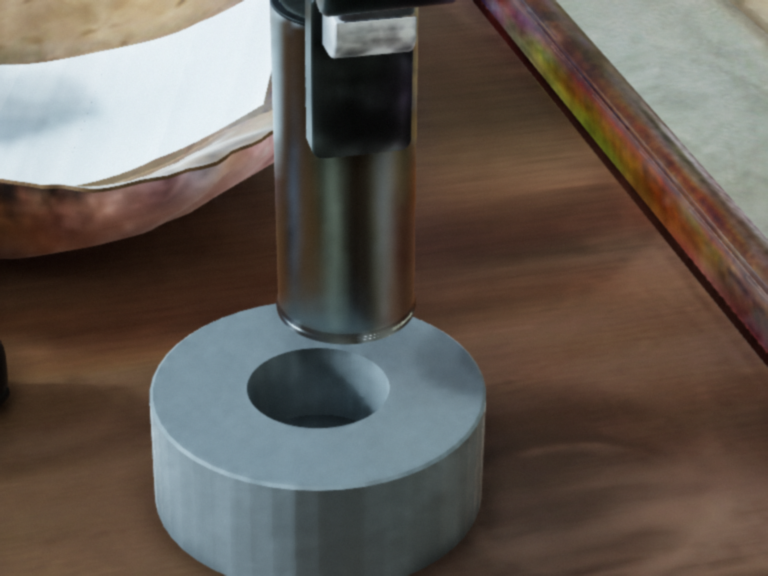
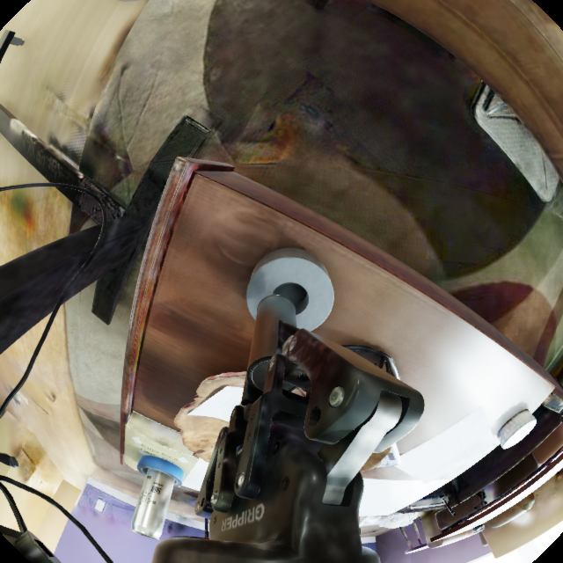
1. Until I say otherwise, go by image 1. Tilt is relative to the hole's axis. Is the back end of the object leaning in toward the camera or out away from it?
toward

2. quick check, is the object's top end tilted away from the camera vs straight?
no

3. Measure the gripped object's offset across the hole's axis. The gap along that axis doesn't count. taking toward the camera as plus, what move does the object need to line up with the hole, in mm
+10 mm

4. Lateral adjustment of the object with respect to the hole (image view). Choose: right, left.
Left
